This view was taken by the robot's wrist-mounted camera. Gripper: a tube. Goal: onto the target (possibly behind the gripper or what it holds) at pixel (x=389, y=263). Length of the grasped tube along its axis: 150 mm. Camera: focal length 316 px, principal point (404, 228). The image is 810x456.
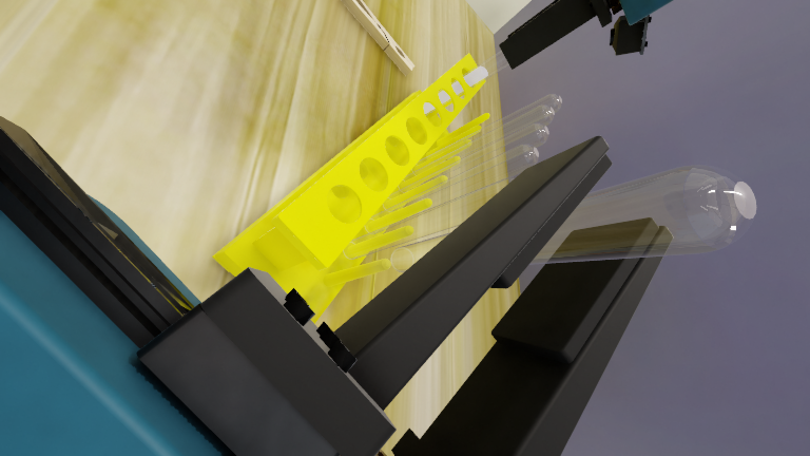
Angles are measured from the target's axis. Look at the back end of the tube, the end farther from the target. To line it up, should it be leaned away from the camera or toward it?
Away

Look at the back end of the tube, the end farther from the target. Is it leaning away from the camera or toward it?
Toward it

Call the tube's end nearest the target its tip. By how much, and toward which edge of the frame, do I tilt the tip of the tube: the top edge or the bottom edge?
2° toward the bottom edge

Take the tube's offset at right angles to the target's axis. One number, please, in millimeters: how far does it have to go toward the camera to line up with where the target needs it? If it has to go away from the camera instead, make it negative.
+7.0 mm

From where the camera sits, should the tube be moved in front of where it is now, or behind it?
in front

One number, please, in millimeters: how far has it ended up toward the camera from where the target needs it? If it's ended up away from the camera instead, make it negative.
-7.0 mm
